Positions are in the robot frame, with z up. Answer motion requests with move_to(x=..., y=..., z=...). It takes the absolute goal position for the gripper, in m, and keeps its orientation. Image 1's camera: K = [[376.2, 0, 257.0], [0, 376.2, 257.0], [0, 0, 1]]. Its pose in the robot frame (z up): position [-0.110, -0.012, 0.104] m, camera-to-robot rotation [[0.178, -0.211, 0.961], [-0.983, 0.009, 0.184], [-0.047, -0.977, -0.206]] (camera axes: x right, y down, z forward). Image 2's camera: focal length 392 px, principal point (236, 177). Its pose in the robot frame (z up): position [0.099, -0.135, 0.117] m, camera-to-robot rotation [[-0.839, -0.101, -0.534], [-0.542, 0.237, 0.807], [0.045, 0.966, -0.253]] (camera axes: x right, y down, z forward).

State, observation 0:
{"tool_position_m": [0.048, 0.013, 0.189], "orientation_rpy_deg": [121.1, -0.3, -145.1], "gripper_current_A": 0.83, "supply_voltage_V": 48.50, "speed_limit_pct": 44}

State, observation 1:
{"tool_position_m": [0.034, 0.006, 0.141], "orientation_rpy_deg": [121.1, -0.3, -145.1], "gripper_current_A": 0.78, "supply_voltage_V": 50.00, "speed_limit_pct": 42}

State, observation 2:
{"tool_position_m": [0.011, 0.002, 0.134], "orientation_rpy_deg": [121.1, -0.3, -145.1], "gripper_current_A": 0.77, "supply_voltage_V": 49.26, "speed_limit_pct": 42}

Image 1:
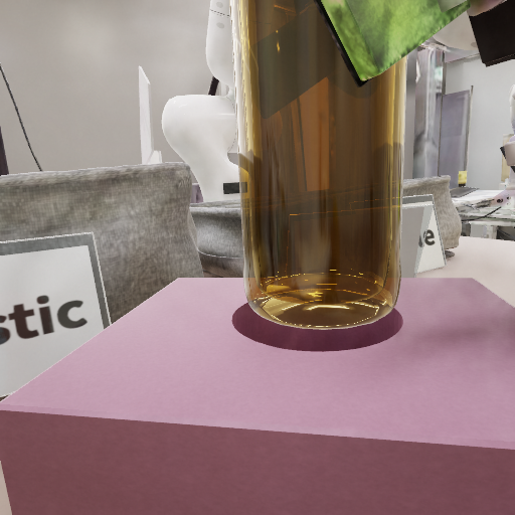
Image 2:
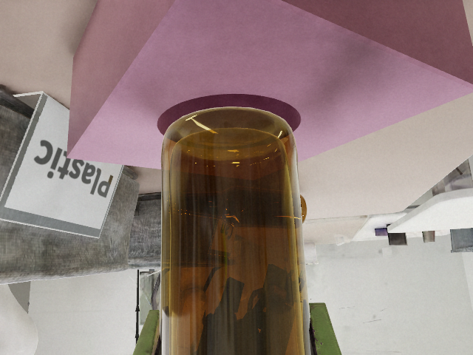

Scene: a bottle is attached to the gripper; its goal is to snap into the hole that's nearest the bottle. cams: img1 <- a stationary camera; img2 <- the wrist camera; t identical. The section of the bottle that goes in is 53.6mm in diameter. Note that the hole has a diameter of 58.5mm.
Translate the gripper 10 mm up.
move_to(x=0.011, y=0.002, z=0.144)

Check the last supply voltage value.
49.26 V

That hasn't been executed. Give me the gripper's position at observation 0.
[0.048, 0.013, 0.189]

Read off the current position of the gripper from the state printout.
[0.011, 0.002, 0.134]
